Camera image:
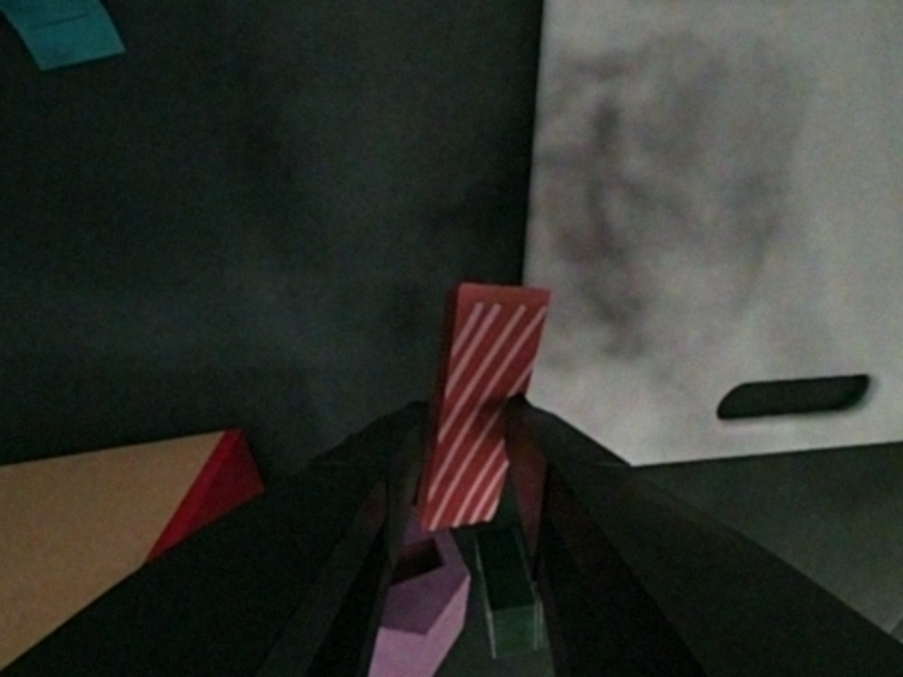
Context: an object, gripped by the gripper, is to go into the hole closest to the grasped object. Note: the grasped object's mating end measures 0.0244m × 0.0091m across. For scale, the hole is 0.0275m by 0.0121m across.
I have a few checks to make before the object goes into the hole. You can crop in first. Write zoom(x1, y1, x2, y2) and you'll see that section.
zoom(150, 177, 650, 677)
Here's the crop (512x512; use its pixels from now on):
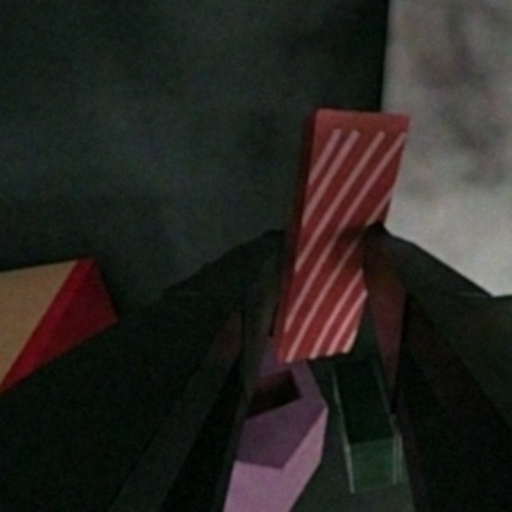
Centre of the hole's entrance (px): (260, 395)
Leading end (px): (311, 346)
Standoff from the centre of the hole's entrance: 32.6 mm
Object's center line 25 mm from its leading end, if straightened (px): (317, 285)
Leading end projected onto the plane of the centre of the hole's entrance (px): (304, 411)
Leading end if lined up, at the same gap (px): (262, 331)
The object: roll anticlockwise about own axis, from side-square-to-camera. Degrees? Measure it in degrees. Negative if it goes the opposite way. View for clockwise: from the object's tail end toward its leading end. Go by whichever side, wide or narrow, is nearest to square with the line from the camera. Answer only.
28
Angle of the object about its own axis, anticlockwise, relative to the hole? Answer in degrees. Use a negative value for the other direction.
-6
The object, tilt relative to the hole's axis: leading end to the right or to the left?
Left
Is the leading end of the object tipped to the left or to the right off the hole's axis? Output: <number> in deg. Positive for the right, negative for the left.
-4
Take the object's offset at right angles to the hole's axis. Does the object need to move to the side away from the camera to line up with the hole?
Yes
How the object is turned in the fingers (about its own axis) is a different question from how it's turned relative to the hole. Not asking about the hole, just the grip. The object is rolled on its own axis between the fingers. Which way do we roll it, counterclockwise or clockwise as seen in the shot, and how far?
Clockwise, 20°
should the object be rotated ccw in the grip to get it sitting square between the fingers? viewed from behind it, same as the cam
no
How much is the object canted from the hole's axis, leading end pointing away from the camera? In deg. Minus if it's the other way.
1
